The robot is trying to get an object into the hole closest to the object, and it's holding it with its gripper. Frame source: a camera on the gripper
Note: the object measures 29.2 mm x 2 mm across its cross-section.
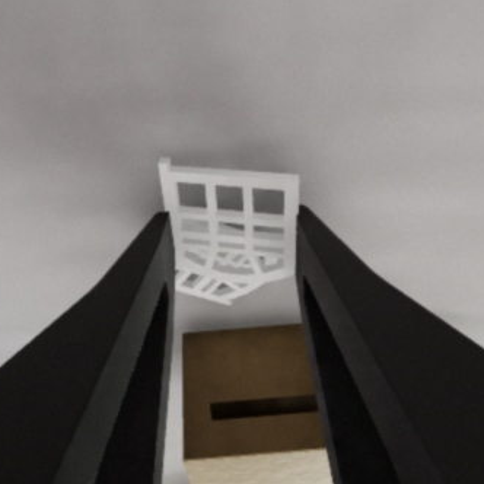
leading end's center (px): (234, 279)
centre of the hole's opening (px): (267, 406)
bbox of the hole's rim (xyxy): [209, 393, 327, 420]
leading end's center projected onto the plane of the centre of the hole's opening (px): (239, 354)
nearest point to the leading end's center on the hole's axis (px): (269, 336)
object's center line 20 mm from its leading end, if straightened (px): (231, 229)
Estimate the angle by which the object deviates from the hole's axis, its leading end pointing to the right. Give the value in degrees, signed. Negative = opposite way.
+1
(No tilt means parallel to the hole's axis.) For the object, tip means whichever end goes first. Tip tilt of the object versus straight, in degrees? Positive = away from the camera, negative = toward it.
-9°
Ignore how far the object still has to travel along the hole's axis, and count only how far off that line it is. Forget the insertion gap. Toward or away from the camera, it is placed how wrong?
Too far away from the camera
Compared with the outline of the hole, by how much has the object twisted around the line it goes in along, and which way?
Clockwise, 13°.
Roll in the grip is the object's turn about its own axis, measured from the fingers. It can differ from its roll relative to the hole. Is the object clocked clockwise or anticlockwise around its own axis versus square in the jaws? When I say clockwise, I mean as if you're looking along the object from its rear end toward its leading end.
clockwise
